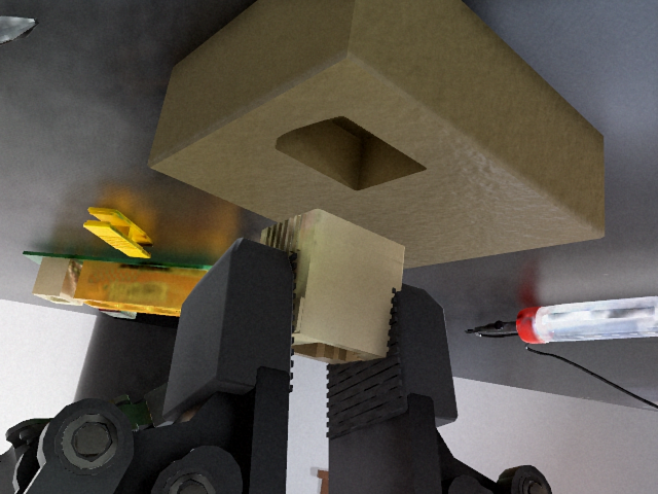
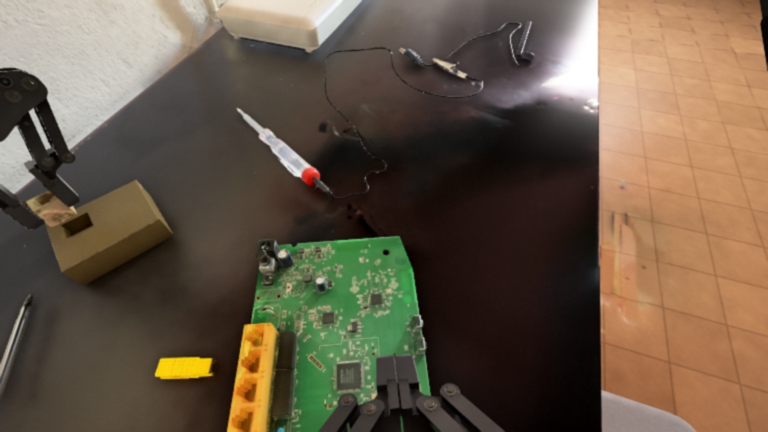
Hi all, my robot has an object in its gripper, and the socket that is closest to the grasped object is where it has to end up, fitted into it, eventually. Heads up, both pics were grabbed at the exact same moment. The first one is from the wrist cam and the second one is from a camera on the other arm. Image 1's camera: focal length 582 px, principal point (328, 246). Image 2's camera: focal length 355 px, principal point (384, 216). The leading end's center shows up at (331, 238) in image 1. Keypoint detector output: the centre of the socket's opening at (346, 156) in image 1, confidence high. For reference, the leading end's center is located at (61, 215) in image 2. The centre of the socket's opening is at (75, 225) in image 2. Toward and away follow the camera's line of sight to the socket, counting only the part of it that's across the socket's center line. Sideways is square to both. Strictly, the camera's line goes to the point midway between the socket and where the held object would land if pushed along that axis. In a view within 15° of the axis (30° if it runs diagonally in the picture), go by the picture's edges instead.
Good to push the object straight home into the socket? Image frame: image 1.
No. Roll the object 3° clockwise, as seen from its tail end. Then guide it straight in.
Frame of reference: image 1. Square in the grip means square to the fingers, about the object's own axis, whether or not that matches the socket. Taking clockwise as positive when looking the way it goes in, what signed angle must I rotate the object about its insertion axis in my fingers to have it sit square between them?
-9°
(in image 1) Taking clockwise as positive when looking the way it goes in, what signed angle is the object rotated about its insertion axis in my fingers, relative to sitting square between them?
9°
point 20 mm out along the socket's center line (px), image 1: (327, 287)
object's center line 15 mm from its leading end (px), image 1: (317, 344)
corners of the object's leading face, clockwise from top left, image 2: (45, 216), (71, 203), (77, 213), (50, 228)
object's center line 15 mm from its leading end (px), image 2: (43, 201)
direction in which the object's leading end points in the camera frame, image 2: [0.04, 0.61, 0.79]
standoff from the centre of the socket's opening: 13 mm
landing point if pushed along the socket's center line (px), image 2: (75, 226)
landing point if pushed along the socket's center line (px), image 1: (343, 155)
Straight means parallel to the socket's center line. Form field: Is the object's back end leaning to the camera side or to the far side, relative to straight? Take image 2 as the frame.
The back end leans 2° to the far side.
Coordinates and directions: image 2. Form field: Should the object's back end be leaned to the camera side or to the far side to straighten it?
The back end should be leaned 2° to the camera side.
